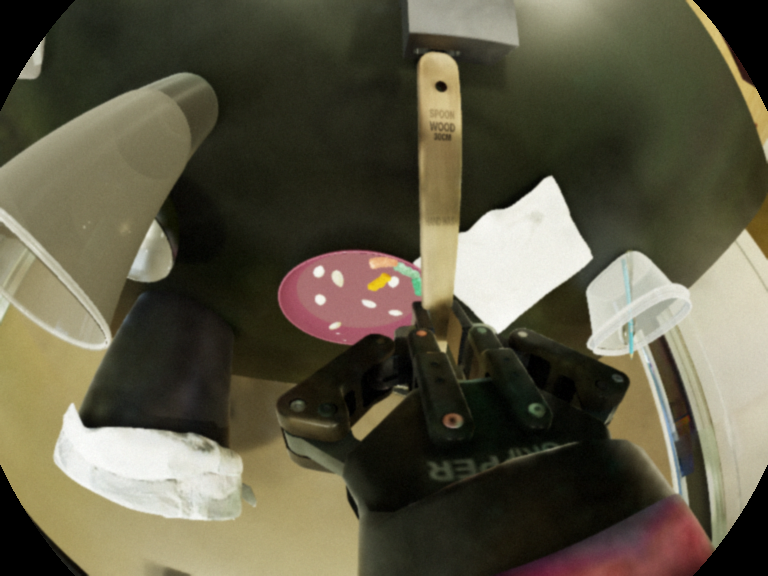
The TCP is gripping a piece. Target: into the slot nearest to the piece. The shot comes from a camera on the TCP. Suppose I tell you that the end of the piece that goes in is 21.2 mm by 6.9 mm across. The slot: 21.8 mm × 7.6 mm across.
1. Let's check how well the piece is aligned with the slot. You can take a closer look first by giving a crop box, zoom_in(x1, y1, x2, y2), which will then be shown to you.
zoom_in(350, 20, 550, 220)
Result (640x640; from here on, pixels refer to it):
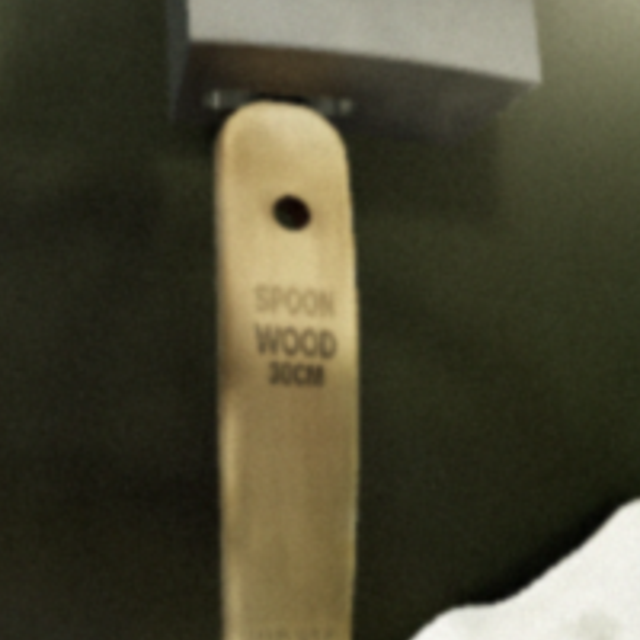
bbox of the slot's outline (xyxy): [207, 90, 351, 116]
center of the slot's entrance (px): [278, 102]
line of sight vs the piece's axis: 64°
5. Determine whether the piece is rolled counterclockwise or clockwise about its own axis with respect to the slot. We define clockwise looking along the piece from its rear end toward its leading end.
clockwise
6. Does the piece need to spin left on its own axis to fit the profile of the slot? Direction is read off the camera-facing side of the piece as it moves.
yes
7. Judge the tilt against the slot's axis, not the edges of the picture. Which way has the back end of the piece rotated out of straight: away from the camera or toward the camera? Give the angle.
Toward the camera, 4°
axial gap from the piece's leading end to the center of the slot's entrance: 1 mm
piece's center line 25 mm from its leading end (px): [285, 245]
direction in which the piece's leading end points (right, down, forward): [-0.02, -0.94, -0.34]
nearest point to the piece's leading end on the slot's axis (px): [279, 108]
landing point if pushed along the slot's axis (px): [277, 102]
